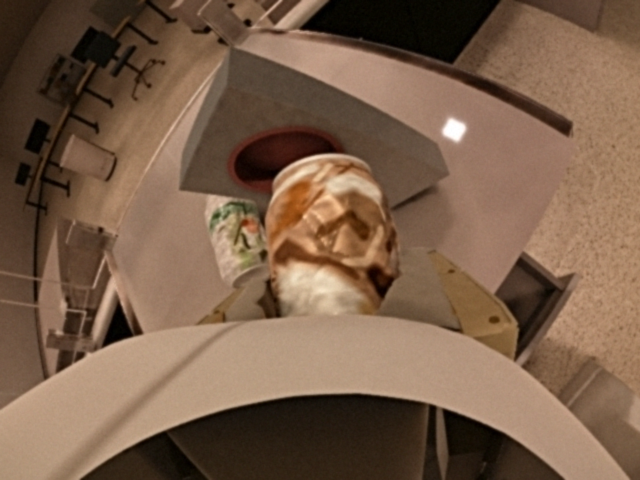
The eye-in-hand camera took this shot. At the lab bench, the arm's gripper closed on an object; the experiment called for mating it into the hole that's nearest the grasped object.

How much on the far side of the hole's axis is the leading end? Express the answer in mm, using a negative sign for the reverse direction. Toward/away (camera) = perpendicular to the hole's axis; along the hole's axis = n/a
-11.7
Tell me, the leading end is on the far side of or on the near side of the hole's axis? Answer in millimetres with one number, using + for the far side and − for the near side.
-11.7
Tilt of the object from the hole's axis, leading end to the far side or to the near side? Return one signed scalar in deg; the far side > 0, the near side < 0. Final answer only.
1.4
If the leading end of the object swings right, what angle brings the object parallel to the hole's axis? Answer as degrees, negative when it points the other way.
-0.4
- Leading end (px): x=322, y=183
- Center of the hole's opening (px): x=286, y=165
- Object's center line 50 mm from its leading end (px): x=338, y=272
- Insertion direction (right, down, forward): [-0.15, -0.94, 0.31]
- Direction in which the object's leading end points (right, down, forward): [-0.15, -0.93, 0.33]
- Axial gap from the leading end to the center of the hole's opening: 23.4 mm
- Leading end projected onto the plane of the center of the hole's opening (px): x=316, y=149
